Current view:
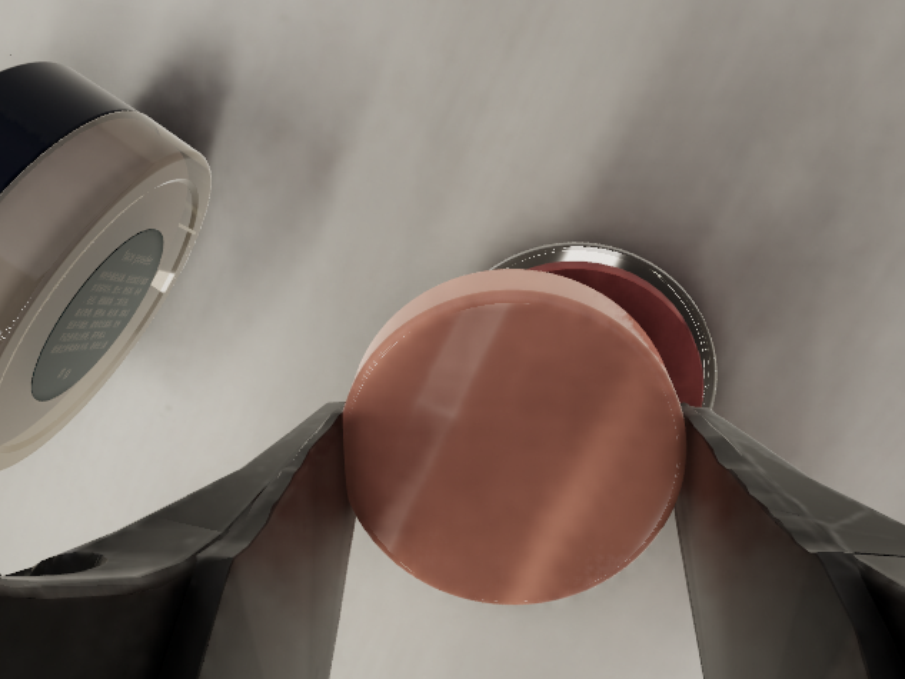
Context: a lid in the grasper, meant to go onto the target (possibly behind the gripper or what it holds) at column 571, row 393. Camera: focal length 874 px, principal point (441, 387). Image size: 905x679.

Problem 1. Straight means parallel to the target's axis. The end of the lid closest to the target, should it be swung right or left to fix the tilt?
It should be swung right.
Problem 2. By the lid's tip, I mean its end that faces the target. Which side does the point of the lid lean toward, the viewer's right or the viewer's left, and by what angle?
The viewer's left, 4°
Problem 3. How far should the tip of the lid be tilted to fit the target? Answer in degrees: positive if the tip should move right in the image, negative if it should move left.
+4°
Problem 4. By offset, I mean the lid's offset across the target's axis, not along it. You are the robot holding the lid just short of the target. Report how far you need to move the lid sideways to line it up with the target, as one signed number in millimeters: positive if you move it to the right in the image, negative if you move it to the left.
+10.6 mm
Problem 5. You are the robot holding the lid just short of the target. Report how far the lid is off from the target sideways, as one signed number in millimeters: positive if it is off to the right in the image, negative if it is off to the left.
-10.6 mm
